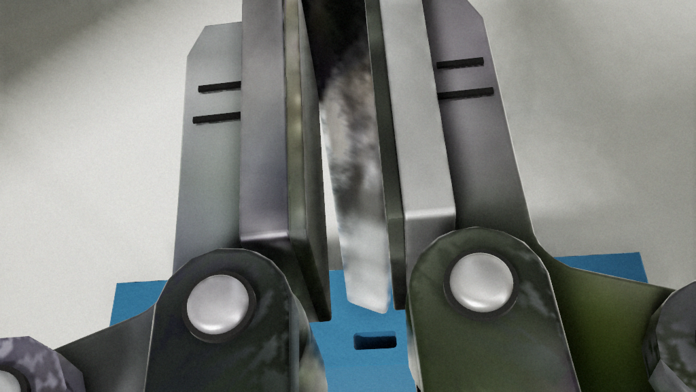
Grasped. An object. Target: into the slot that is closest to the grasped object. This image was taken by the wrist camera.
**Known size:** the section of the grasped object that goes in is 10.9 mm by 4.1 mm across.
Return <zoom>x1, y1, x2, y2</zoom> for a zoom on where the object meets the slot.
<zoom>300, 210, 450, 360</zoom>
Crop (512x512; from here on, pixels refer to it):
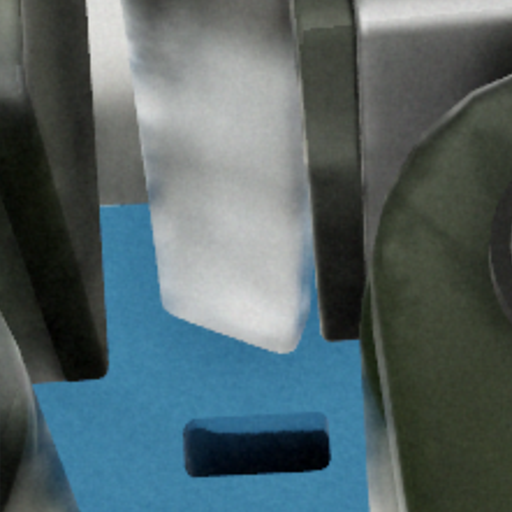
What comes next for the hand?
Twist the object 24 degrees counterclockwise, as seen from its tail end. Then guide it straight in.
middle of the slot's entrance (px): (256, 444)
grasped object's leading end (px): (236, 312)
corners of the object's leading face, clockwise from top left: (180, 265), (313, 312), (293, 362), (158, 313)
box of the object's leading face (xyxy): [158, 265, 313, 362]
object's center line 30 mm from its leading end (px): (214, 107)
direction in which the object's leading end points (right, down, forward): [0.07, 0.54, 0.84]
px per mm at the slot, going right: 12.4
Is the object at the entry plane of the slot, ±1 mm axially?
no
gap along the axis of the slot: 28.1 mm
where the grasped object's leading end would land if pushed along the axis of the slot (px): (255, 449)
